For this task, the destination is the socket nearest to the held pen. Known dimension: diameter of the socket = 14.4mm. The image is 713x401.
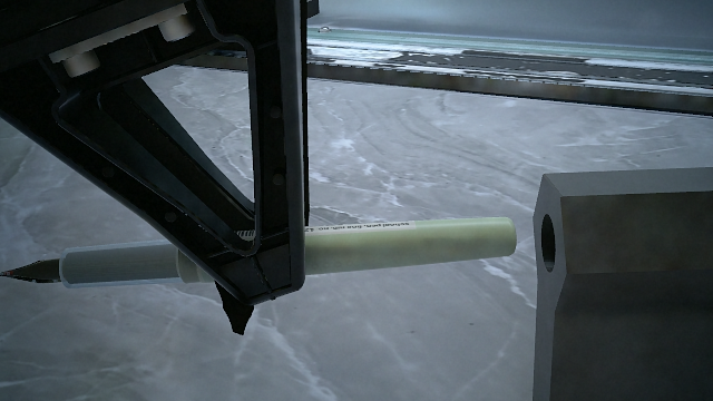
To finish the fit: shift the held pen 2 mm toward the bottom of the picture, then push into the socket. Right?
No. Swing the held pen's rear end 2° toward the top of the picture and 2° away from the viewer, pivoting on its leading end. Then make that move, and push it straight in.
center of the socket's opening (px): (548, 243)
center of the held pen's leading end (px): (513, 235)
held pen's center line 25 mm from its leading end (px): (412, 243)
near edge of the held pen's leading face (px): (518, 235)
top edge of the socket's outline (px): (546, 213)
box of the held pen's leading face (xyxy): [509, 216, 518, 255]
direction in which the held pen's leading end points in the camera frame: [1.00, -0.07, 0.01]
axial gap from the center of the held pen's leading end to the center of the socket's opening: 8 mm
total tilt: 3°
